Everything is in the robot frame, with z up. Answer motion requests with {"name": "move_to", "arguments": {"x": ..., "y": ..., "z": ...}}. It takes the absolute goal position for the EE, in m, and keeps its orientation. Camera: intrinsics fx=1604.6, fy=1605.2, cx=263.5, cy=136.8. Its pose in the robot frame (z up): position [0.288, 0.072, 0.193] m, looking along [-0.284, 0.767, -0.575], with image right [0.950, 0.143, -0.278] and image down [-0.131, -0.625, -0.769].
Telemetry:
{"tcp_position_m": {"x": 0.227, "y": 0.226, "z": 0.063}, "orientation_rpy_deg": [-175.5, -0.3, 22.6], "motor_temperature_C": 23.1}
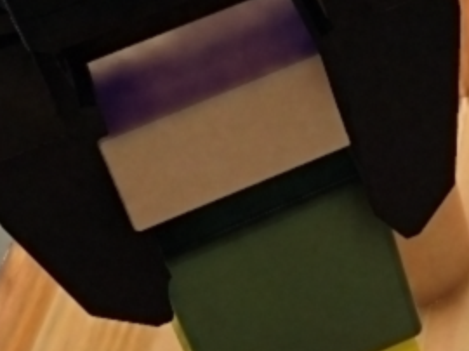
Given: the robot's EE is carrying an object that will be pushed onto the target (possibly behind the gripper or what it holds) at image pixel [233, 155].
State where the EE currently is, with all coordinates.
{"x": 0.227, "y": 0.226, "z": 0.063}
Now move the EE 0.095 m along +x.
{"name": "move_to", "arguments": {"x": 0.322, "y": 0.226, "z": 0.063}}
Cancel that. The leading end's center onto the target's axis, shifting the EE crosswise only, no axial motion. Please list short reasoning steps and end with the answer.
Now at {"x": 0.227, "y": 0.226, "z": 0.063}
Move by {"x": -0.002, "y": 0.004, "z": 0.000}
x: 0.227 - 0.002 = 0.225
y: 0.226 + 0.004 = 0.230
z: 0.063 + 0.000 = 0.063
Answer: {"name": "move_to", "arguments": {"x": 0.225, "y": 0.230, "z": 0.063}}
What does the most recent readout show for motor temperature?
23.1 C
